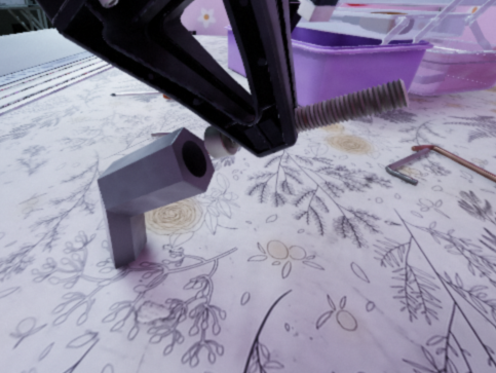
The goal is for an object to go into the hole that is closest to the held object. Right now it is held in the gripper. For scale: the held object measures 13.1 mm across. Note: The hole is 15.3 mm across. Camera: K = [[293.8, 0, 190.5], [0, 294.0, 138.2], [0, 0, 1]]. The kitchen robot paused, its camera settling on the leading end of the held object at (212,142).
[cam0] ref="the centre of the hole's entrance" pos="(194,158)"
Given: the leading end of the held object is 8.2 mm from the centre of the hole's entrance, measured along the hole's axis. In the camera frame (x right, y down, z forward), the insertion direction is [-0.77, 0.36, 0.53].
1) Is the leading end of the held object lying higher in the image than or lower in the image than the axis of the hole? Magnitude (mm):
Higher, 3.0 mm
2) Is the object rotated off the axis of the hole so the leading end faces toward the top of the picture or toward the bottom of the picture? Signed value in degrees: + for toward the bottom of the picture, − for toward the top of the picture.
-8
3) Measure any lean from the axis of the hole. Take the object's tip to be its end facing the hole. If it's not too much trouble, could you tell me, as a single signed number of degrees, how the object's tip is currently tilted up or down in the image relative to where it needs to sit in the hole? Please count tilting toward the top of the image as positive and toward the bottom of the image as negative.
+8°
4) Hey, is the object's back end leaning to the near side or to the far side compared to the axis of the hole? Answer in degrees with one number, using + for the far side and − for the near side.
-3
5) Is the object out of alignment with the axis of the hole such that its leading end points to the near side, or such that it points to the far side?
Far side
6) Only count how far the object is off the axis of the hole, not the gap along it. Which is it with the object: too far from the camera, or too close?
Too far from the camera, 3.6 mm.
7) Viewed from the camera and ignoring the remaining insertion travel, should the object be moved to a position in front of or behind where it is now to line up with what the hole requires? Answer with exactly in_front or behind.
in_front
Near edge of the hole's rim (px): (184,163)
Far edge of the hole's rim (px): (203,154)
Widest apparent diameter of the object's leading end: 33 px
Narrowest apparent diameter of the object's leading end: 17 px
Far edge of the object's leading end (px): (220,139)
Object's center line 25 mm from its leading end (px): (272,126)
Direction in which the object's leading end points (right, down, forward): [-0.79, 0.22, 0.58]
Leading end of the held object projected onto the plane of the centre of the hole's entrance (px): (196,149)
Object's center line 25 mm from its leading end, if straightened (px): (270,117)
